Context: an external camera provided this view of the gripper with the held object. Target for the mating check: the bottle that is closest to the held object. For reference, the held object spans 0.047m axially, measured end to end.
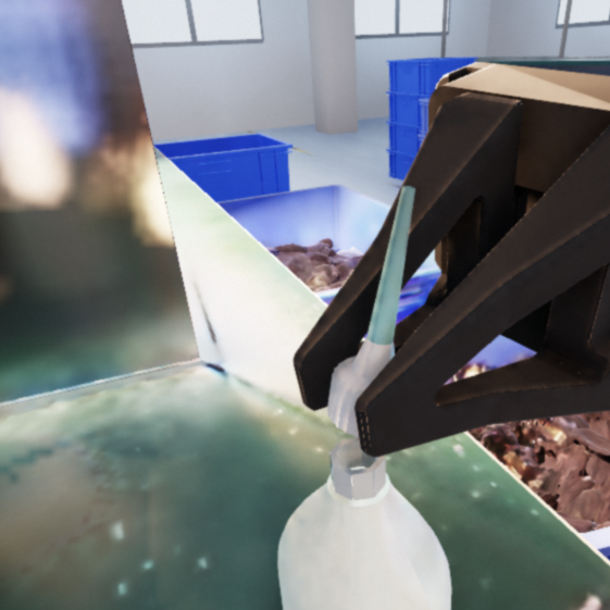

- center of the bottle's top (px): (357, 455)
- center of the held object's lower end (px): (365, 415)
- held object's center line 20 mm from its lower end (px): (381, 331)
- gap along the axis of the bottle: 9.6 mm
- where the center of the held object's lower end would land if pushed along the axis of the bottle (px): (366, 450)
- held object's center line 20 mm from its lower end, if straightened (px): (363, 331)

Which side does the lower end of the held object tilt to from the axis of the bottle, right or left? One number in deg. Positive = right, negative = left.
-10

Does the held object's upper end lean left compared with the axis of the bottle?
no

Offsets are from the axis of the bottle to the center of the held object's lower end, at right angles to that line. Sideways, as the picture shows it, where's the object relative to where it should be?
Too far right

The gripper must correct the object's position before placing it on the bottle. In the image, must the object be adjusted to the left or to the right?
To the left

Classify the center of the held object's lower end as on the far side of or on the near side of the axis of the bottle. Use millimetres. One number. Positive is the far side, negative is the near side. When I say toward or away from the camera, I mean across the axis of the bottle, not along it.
+1.4
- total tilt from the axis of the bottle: 10°
